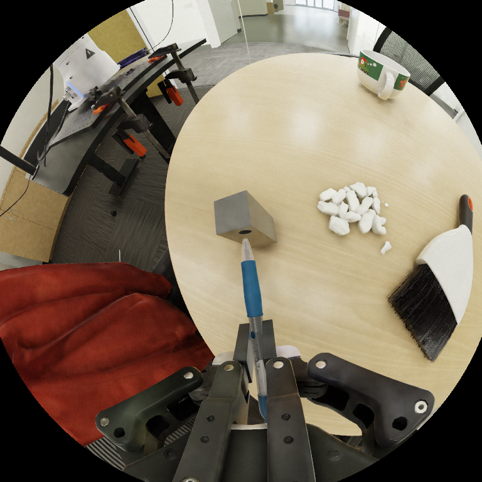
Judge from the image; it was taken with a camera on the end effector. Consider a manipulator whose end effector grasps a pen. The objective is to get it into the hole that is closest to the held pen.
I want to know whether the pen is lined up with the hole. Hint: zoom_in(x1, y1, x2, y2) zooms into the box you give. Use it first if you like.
zoom_in(180, 200, 280, 300)
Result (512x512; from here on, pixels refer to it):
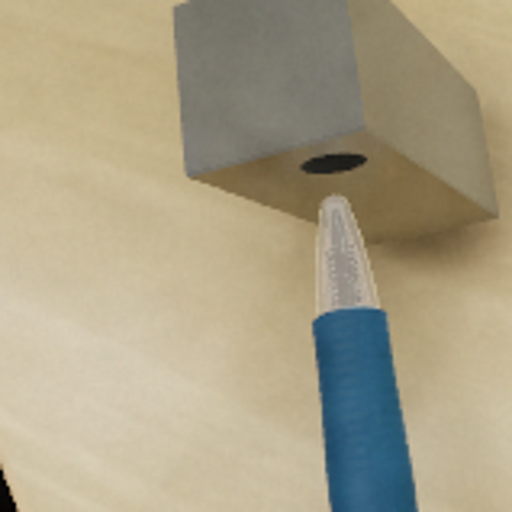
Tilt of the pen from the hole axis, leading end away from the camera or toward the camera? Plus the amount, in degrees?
away, 10°
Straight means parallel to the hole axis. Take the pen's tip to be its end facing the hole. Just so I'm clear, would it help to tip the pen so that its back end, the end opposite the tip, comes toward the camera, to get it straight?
No
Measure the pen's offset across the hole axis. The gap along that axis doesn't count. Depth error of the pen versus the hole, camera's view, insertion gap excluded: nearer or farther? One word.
farther
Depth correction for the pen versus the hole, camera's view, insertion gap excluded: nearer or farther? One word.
nearer
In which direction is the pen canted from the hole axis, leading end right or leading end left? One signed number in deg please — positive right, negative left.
-1
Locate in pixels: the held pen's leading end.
[333, 199]
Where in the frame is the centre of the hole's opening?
[333, 163]
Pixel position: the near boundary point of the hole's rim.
[332, 154]
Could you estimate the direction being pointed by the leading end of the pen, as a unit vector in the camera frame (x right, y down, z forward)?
[-0.12, -0.91, 0.40]
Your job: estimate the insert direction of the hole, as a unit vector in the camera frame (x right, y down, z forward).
[-0.12, -0.96, 0.24]
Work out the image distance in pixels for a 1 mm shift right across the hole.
7.1
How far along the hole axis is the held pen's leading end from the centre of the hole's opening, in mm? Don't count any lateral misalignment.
3 mm
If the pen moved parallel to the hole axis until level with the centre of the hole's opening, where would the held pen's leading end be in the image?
[331, 180]
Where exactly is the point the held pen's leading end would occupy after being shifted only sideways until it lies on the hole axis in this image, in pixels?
[336, 184]
